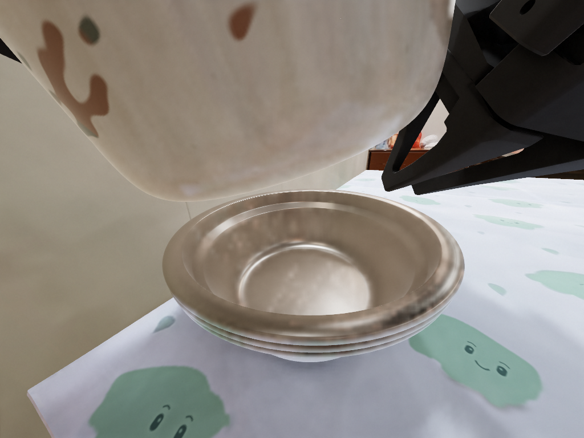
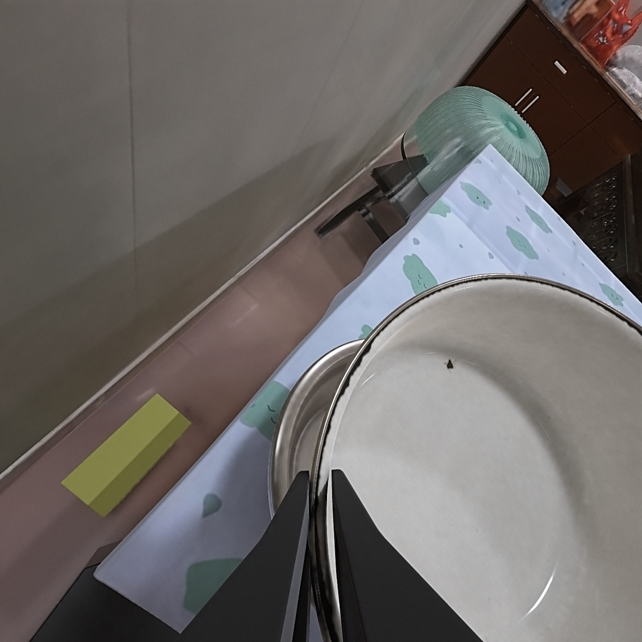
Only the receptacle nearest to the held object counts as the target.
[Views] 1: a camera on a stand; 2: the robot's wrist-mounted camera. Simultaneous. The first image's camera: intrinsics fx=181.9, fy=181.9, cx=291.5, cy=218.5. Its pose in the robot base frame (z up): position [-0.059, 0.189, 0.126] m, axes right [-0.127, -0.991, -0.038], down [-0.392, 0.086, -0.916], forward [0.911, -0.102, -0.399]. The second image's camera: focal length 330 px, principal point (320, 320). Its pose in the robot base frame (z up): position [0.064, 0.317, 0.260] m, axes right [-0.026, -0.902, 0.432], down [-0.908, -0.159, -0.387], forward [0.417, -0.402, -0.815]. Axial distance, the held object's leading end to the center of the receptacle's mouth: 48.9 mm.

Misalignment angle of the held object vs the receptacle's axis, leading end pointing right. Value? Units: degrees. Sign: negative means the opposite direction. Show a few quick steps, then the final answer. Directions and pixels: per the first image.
Leading end at (282, 150)
50 mm back along its center line: (248, 42)
If it were straight, that would be at (276, 42)
The difference has a component of 26.0 px left
At about 2.08 px/mm, that's 26.0 / 2.08 = 12.5 mm
Its back end leans asin(12.5 / 50) = 14° that way, so its leading end points right
Final answer: 14
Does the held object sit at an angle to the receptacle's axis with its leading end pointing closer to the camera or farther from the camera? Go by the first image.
farther
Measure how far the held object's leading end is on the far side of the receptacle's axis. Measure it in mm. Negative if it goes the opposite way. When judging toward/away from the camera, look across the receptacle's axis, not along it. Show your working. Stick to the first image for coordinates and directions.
The first image: leading end at (282, 150), receptacle at (303, 218)
The second image: leading end at (448, 482), receptacle at (405, 467)
Let g be the gap along the axis, d the offset away from the first image's camera, and s the offset to the right in the first image
s ≈ -12.6 mm
In the first image it looks 41.1 mm out along the axis: 0.92 g + 0.4 d + 0.02 s = 41.1
In the second image it looks 7.2 mm across the axis (down is positive): -0.99 d + 0.14 s = 7.2
Solving: g = 48.9 mm, d = -9.1 mm
Final answer: -9.1
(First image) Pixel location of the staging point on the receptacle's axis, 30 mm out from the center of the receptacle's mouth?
(302, 178)
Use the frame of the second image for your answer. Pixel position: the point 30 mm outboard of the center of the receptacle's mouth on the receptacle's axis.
(438, 466)
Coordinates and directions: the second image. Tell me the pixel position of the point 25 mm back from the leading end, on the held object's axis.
(479, 489)
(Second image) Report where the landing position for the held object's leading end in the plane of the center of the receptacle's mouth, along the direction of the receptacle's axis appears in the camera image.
(389, 481)
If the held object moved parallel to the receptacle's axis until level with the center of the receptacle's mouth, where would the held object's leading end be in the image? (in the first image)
(286, 223)
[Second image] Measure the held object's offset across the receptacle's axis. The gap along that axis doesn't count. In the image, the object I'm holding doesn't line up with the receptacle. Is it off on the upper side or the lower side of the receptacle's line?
lower
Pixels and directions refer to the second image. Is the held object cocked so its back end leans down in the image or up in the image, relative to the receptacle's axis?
down
